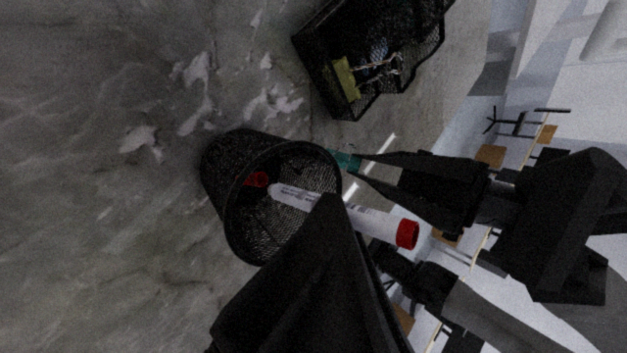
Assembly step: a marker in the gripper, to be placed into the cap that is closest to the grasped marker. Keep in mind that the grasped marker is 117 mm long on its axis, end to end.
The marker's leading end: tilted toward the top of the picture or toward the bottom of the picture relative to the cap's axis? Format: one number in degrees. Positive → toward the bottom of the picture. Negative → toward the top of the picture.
-10
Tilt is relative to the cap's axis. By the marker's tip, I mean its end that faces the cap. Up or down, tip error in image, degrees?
Up 10°
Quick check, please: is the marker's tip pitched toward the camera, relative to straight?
No
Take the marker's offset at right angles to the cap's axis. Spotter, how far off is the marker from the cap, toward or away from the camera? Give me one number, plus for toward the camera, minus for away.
+4.8 mm
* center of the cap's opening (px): (262,179)
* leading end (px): (267,187)
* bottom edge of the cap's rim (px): (262,186)
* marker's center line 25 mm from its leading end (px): (285,193)
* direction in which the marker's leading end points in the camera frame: [-0.73, -0.14, 0.67]
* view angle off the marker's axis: 35 degrees
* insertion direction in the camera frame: [-0.85, 0.02, 0.52]
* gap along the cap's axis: 10.5 mm
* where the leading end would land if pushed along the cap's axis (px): (258,187)
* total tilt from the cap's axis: 15 degrees
